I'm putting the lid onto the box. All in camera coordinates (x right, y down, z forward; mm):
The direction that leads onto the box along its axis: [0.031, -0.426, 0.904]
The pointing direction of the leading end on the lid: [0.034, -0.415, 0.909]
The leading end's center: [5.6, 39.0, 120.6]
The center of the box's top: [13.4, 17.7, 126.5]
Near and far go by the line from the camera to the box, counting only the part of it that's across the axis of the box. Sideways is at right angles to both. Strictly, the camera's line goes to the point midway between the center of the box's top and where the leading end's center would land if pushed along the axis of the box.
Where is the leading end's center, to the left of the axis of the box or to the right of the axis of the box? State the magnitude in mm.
9 mm left

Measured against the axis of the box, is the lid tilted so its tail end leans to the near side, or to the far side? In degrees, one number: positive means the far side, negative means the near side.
-0.7

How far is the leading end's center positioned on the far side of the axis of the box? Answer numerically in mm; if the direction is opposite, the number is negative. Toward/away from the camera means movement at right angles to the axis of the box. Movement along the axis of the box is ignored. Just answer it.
16
